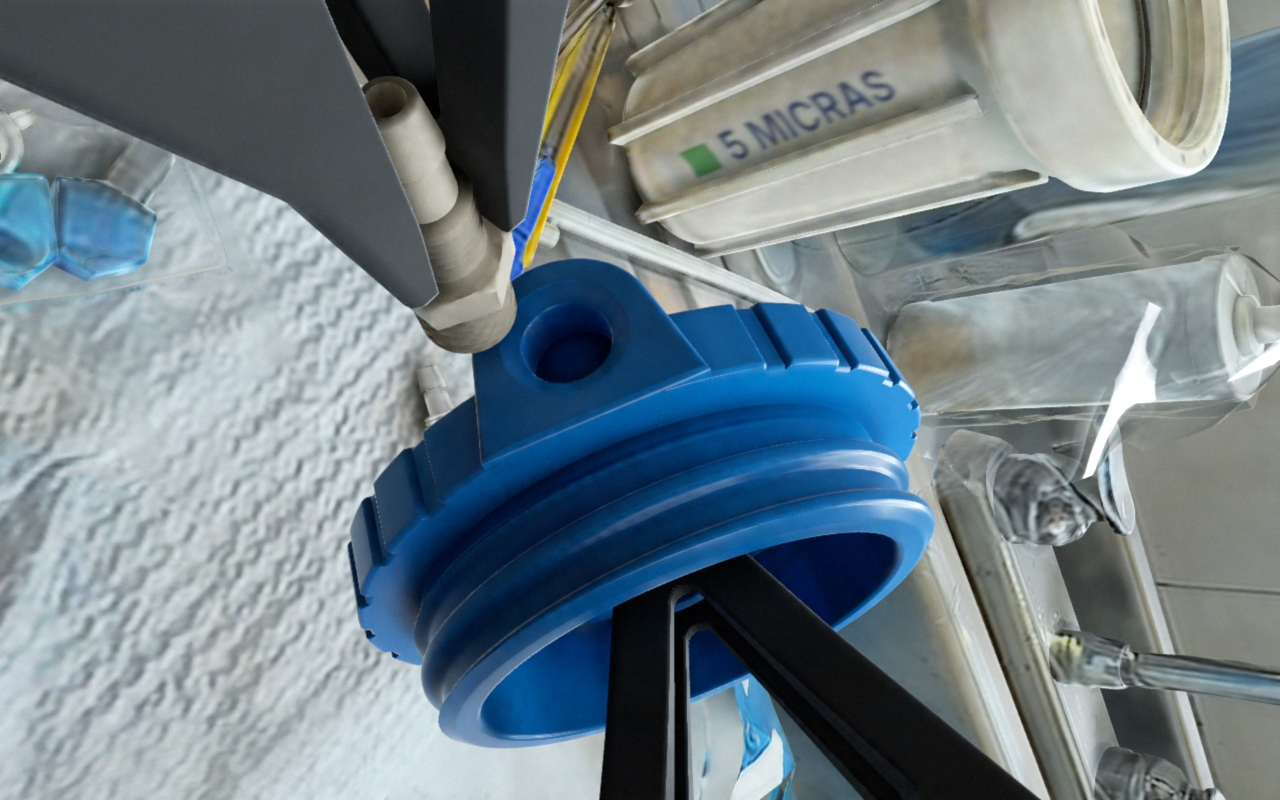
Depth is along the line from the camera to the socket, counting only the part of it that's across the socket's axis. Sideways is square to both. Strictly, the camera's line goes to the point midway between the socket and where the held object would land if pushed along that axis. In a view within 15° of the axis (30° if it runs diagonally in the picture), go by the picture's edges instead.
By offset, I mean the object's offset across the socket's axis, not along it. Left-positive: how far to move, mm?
-10.2 mm

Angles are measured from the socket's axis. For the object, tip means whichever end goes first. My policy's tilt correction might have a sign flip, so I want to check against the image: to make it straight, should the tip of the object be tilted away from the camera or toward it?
The tip should be tilted toward the camera.

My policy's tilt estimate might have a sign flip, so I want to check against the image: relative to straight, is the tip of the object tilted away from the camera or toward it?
The tip is tilted away from the camera.

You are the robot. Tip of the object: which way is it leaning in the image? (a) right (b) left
b

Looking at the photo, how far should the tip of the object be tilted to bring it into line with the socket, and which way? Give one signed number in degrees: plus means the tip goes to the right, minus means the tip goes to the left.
5°

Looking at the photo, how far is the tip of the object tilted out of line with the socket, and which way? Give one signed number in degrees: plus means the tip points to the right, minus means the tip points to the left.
-5°
